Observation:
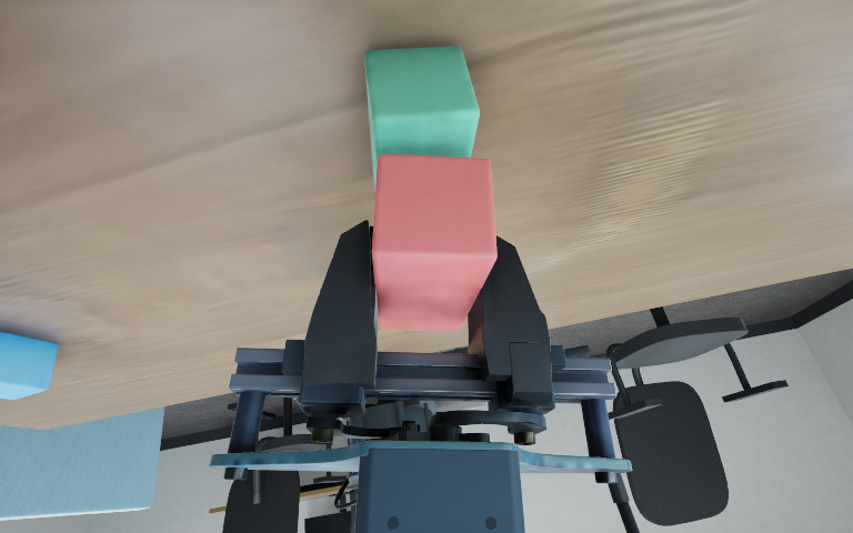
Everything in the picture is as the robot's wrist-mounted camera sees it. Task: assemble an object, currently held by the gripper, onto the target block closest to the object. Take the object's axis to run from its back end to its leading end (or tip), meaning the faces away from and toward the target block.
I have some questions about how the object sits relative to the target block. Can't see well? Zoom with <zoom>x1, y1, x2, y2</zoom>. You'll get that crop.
<zoom>240, 10, 610, 380</zoom>
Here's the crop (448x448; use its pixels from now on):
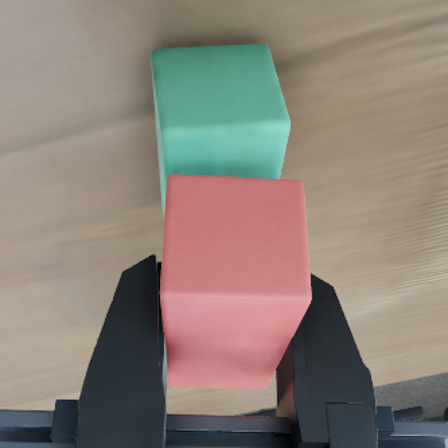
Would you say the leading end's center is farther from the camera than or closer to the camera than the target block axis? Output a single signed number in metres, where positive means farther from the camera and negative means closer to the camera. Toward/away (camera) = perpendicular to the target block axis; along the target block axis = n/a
-0.0006
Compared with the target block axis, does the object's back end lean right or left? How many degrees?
9° left
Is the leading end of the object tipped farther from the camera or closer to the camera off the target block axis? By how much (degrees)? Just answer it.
2° closer
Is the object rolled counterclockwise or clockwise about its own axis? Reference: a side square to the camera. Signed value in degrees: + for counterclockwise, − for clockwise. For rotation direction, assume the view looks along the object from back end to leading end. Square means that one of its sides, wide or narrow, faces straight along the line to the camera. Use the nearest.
-4
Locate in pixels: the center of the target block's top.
(221, 213)
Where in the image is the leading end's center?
(225, 248)
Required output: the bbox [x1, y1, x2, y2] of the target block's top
[160, 123, 293, 277]
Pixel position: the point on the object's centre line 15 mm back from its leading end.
(225, 299)
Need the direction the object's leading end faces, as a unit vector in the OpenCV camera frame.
[0.00, -0.91, 0.41]
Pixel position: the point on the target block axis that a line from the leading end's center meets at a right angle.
(228, 249)
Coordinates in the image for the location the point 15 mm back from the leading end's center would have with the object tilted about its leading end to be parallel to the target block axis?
(234, 297)
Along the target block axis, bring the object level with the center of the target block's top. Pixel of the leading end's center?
(219, 212)
